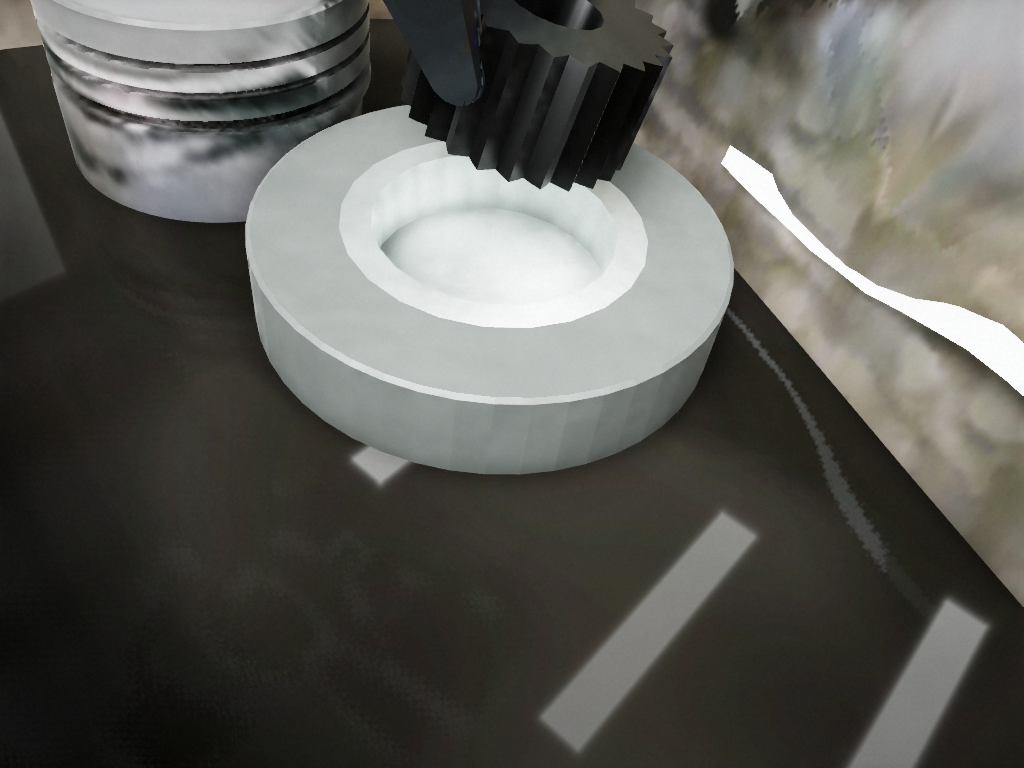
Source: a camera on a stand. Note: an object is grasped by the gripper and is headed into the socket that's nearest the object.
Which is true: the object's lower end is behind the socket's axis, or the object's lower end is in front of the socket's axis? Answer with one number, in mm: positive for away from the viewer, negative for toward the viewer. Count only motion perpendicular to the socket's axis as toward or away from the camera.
7.2

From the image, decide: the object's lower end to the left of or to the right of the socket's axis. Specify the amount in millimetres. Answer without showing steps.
1.1 mm right

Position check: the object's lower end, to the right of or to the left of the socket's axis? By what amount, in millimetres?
1.1 mm right

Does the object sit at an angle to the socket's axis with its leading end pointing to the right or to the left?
Left

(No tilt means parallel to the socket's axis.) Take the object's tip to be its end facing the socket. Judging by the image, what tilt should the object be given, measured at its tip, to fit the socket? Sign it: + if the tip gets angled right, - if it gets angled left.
12°

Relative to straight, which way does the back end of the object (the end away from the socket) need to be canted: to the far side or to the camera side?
Camera side

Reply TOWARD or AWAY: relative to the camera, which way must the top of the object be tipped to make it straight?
TOWARD

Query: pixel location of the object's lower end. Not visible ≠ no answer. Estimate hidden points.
(514, 121)

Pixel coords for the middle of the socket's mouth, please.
(495, 222)

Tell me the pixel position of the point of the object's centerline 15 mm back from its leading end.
(543, 37)

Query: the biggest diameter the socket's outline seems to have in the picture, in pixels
247

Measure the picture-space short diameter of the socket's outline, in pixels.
148

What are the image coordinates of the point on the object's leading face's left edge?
(400, 84)

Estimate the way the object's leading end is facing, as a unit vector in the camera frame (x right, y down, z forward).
[-0.31, 0.68, 0.66]

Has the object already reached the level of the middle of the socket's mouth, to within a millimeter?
No

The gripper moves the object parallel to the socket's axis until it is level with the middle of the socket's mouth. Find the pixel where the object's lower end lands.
(504, 199)

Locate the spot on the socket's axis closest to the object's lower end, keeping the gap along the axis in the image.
(504, 143)
